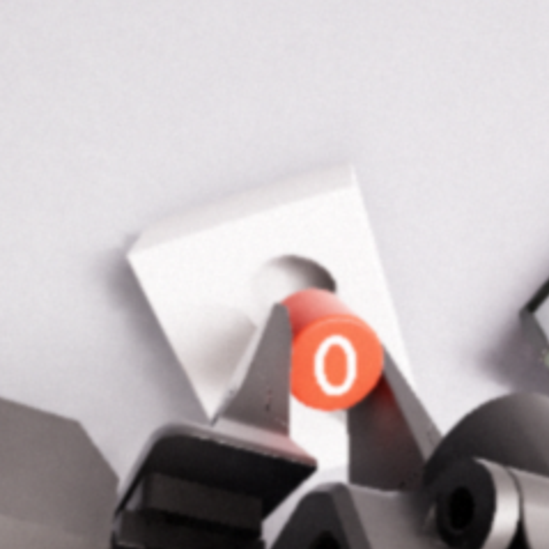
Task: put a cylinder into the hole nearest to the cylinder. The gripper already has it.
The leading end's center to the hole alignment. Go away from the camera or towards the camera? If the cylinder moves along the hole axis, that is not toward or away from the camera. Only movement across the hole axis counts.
Towards

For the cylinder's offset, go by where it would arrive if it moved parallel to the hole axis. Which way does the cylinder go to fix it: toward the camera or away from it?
Toward the camera, 3.5 mm.

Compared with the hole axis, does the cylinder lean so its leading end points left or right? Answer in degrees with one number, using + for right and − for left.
-15.7

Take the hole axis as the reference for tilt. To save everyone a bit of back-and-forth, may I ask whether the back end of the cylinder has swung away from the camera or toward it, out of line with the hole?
Toward
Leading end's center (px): [308, 331]
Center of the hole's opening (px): [290, 299]
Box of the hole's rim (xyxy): [242, 255, 339, 339]
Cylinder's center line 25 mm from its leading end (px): [332, 361]
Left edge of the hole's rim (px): [242, 295]
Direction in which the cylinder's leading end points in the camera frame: [-0.29, -0.36, 0.89]
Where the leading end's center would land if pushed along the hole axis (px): [309, 309]
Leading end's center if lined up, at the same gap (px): [288, 320]
